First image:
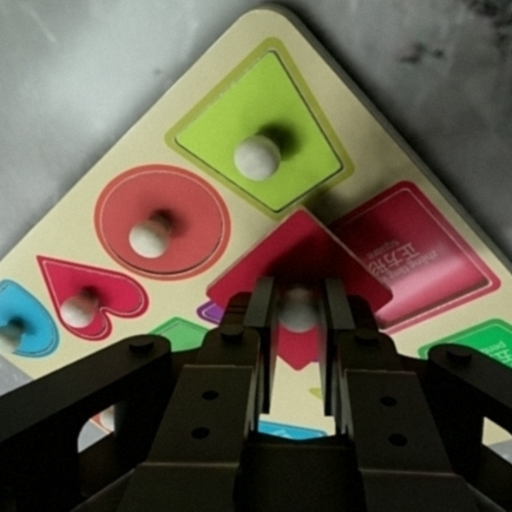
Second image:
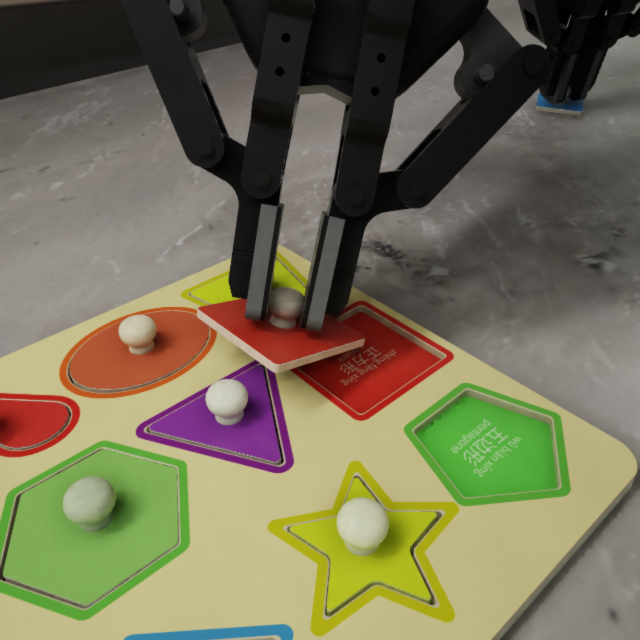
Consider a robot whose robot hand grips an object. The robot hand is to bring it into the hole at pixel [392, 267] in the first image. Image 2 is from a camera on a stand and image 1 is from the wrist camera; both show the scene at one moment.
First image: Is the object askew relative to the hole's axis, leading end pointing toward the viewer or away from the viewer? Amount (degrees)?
Away, 13°

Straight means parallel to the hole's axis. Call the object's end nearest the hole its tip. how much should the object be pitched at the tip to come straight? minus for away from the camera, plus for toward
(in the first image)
+13°

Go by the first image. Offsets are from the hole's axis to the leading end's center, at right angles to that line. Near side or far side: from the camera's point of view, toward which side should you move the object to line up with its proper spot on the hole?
Near side

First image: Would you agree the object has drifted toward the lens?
No

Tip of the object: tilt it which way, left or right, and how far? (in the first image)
10° to the right

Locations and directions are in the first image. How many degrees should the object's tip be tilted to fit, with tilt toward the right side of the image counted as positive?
10°

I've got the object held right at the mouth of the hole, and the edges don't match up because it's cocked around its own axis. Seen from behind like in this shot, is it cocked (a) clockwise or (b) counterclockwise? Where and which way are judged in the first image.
b

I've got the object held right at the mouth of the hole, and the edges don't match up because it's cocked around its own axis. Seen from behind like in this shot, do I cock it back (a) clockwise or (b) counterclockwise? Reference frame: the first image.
a
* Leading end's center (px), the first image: (299, 289)
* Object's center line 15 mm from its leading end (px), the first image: (298, 318)
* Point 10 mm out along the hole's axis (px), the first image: (390, 288)
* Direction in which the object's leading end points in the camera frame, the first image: [0.03, -0.35, 0.94]
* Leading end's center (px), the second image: (281, 330)
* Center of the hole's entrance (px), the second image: (361, 353)
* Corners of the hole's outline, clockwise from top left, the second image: (276, 351), (361, 304), (447, 355), (360, 415)
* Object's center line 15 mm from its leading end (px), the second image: (288, 291)
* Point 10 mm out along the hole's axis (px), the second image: (361, 331)
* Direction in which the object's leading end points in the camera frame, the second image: [-0.19, 0.89, 0.42]
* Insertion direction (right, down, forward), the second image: [0.02, 0.80, 0.60]
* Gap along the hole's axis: 13.0 mm
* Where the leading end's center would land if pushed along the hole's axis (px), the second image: (283, 359)
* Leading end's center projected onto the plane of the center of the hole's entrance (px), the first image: (307, 262)
